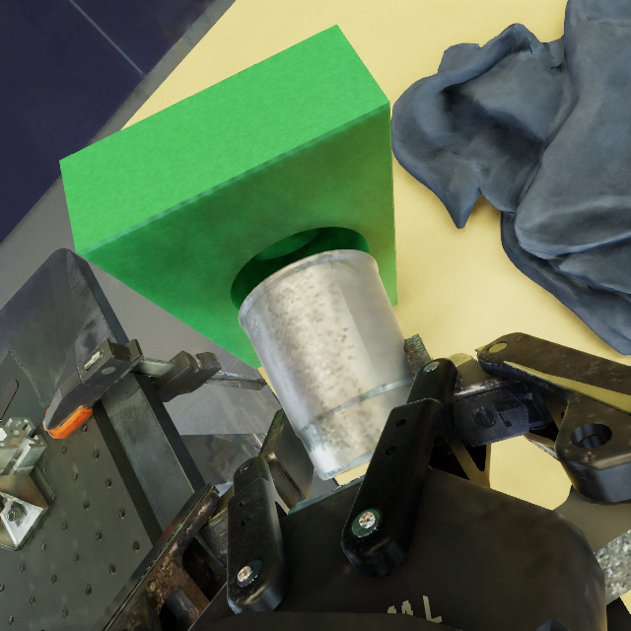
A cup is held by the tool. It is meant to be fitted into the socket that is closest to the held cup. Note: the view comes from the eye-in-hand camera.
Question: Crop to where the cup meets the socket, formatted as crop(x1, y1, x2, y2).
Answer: crop(140, 120, 500, 480)
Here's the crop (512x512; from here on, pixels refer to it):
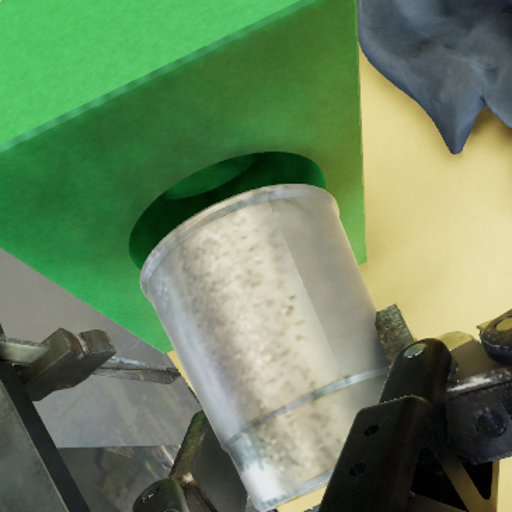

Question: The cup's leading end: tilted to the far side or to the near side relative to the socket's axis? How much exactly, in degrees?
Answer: Near side, 1.2 deg

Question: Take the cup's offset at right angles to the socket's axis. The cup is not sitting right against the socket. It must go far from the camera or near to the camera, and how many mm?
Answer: Far from the camera, by 4.7 mm.

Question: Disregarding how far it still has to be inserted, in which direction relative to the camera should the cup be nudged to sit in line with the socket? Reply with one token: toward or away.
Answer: away
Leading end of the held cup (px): (240, 250)
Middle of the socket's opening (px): (230, 224)
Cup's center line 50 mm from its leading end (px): (309, 400)
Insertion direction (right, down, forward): [-0.37, -0.84, 0.39]
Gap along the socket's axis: 0.0123 m
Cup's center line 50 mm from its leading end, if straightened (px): (307, 401)
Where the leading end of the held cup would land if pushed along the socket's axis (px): (226, 218)
